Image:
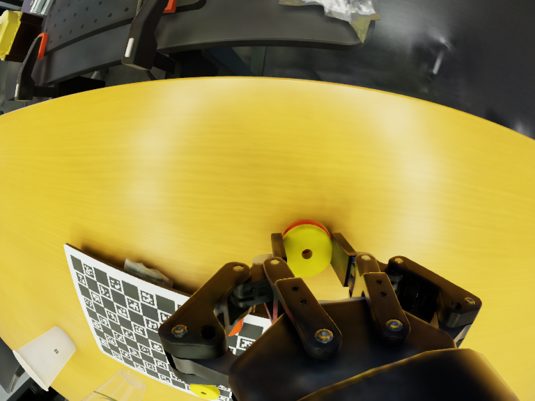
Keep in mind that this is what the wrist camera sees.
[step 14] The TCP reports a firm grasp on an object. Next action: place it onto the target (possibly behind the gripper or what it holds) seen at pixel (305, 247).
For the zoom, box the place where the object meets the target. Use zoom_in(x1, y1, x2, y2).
zoom_in(260, 200, 370, 310)
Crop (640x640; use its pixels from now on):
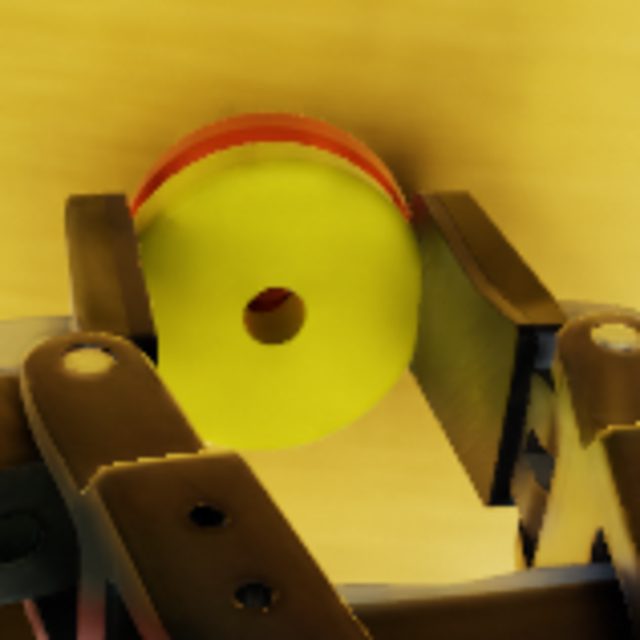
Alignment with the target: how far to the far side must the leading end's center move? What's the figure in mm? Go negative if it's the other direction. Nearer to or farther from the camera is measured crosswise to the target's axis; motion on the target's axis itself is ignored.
0
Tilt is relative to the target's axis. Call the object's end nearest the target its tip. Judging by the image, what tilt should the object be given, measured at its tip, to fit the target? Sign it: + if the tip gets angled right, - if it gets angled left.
10°
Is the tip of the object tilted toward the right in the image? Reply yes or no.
no
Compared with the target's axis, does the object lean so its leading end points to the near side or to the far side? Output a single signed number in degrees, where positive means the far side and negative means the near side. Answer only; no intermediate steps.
1
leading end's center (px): (262, 285)
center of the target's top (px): (267, 275)
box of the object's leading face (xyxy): [108, 139, 411, 419]
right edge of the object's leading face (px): (411, 273)
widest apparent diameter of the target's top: 299 px
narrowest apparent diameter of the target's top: 269 px
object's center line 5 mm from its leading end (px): (269, 302)
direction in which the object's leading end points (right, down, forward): [-0.02, -0.22, 0.98]
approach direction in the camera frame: [0.14, -0.23, 0.96]
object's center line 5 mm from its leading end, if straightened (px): (262, 302)
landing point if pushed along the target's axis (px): (262, 274)
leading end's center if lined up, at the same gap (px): (267, 286)
